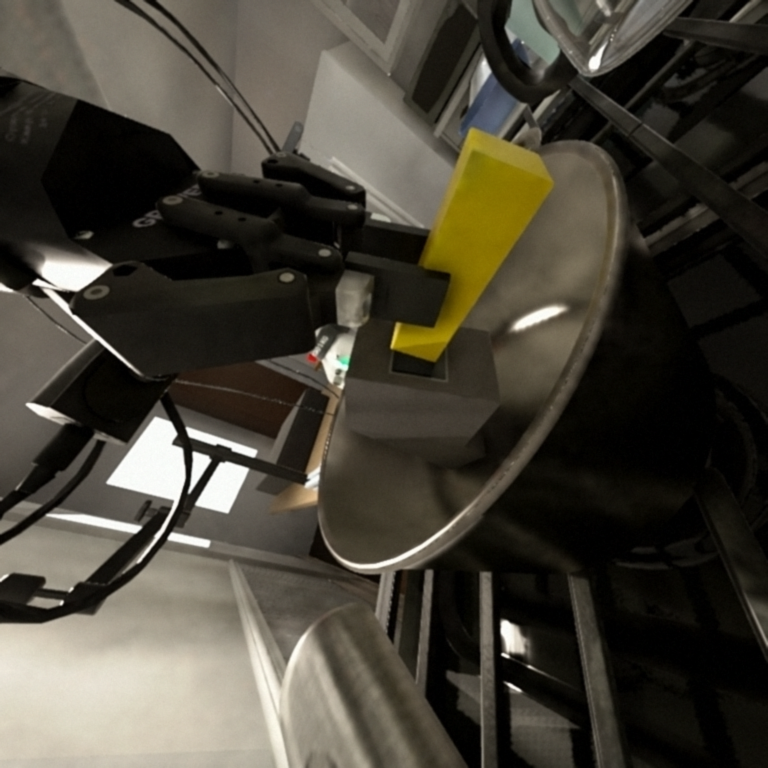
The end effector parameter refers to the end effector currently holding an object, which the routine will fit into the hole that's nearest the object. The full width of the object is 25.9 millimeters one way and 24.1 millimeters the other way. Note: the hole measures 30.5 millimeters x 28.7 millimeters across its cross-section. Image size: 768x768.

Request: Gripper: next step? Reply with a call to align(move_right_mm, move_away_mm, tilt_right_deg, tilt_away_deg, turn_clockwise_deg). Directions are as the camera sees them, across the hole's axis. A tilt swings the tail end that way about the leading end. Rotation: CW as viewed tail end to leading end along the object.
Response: align(4.6, -3.4, -9, 1, -3)

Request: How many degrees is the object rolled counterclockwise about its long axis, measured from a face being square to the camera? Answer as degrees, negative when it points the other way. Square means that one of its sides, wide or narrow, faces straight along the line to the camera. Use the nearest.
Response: 13
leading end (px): (415, 338)
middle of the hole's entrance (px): (419, 354)
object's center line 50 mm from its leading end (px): (459, 251)
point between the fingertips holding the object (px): (442, 281)
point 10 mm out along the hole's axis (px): (423, 341)
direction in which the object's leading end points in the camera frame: [-0.24, 0.53, 0.81]
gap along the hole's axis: 8 mm
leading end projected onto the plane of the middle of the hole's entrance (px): (412, 348)
